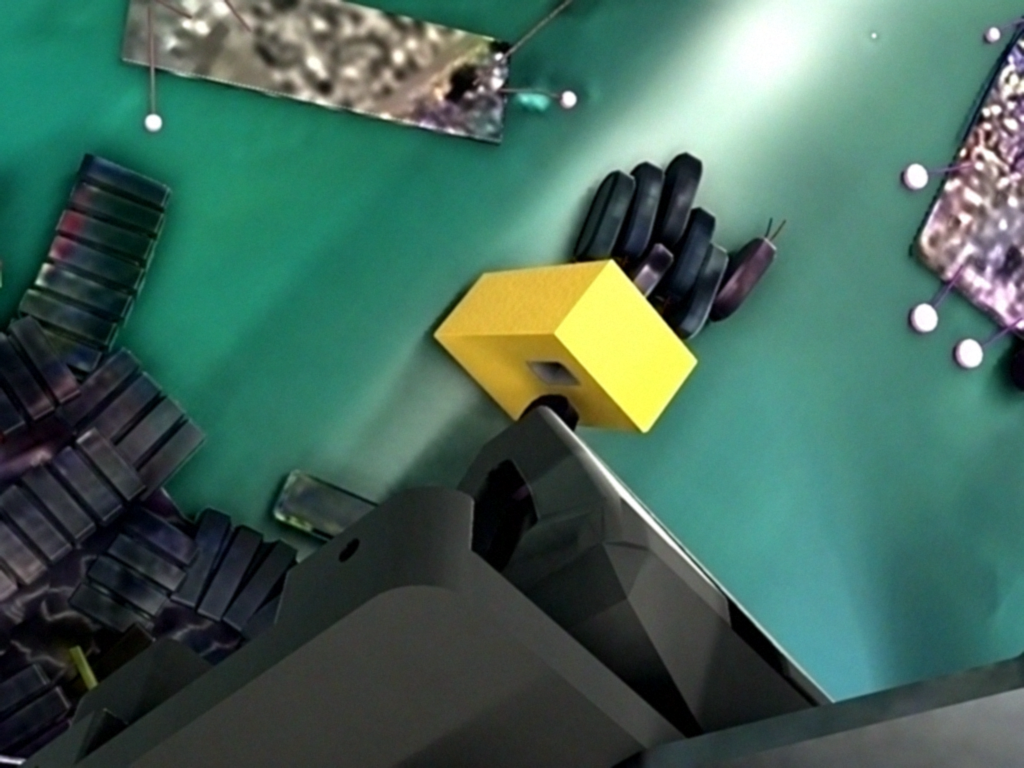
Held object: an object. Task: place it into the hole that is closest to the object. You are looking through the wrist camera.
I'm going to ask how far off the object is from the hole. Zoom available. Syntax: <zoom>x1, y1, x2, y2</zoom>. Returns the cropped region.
<zoom>500, 340, 650, 490</zoom>
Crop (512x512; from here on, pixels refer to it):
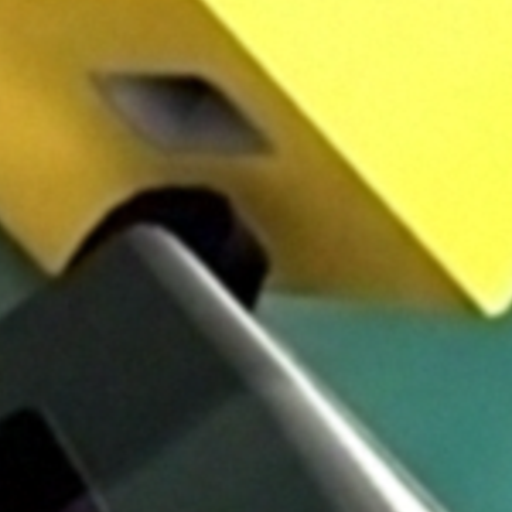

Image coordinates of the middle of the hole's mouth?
(180, 113)

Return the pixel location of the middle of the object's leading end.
(214, 205)

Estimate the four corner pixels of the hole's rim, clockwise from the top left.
(86, 74), (208, 76), (278, 153), (154, 148)

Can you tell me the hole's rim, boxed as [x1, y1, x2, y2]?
[86, 74, 278, 153]

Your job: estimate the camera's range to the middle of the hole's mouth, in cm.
20.8 cm

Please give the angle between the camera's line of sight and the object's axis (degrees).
68

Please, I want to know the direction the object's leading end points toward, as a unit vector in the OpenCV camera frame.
[0.53, -0.77, 0.37]

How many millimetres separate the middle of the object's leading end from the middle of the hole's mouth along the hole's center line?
1.1 mm

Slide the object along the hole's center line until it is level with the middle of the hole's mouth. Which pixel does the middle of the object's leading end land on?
(226, 189)

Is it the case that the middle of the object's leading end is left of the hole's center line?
no

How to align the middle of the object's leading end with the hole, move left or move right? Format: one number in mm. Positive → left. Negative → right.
4.2

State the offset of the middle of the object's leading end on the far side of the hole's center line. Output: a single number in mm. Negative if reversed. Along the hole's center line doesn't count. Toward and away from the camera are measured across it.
4.8

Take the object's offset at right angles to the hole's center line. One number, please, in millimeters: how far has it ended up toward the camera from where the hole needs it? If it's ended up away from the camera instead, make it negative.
-4.8 mm

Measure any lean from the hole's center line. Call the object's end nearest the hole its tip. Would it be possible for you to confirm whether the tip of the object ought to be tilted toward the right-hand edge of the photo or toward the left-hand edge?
It ought to be tilted toward the right-hand edge.

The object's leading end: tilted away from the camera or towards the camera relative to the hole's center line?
away

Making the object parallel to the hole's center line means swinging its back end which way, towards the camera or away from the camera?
away

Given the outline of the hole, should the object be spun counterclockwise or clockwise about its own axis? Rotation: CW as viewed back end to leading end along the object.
counterclockwise

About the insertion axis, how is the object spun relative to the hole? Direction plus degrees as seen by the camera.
CW 7°

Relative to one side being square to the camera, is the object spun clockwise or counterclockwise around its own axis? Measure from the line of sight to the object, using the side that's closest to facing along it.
clockwise
